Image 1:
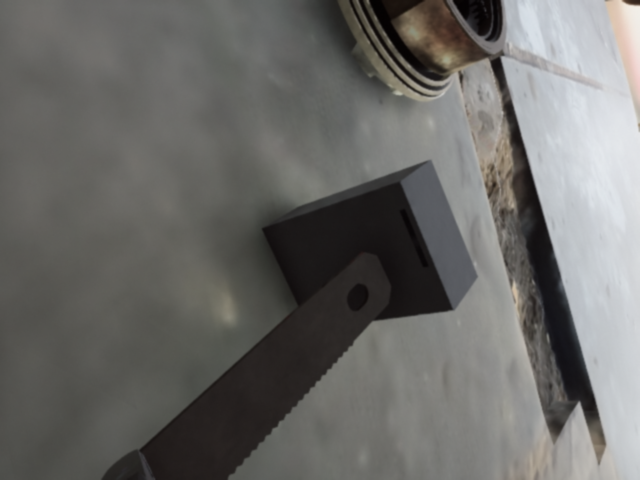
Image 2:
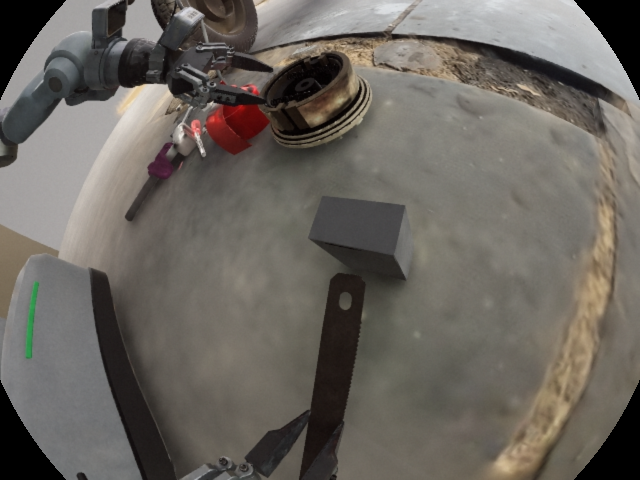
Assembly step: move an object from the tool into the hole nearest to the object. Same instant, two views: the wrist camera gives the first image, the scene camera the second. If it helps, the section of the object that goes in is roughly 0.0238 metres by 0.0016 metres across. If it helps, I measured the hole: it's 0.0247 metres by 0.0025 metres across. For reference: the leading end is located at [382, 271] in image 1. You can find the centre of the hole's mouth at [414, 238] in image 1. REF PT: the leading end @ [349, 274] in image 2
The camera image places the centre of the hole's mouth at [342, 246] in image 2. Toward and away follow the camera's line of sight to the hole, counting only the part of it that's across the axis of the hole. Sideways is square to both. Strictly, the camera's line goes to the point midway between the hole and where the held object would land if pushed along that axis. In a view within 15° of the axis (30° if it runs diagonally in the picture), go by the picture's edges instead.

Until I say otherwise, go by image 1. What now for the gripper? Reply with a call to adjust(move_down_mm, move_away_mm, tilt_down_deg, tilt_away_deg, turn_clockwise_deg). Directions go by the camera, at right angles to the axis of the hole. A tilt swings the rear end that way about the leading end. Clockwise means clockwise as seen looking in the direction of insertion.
adjust(-0.6, -11.3, -1, -13, -4)

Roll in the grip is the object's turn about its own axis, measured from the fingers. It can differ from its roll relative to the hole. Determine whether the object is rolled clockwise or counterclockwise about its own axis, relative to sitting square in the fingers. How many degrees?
Clockwise, 3°

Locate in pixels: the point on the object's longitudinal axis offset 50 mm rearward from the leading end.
[296, 356]

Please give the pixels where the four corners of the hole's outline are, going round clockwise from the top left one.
[399, 210], [404, 208], [428, 266], [423, 267]

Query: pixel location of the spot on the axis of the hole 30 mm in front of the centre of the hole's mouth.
[378, 272]

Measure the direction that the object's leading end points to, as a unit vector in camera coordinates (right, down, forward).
[0.63, -0.51, 0.58]

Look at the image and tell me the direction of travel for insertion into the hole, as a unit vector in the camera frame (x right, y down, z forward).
[0.54, -0.39, 0.74]

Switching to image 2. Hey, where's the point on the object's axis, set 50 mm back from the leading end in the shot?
[337, 350]

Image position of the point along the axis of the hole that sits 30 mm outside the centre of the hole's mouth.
[327, 294]

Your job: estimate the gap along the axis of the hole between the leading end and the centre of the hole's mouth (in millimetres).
14 mm

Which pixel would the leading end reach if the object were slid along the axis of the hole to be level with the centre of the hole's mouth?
[355, 253]

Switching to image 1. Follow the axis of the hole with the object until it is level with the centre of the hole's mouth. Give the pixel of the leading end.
[398, 256]
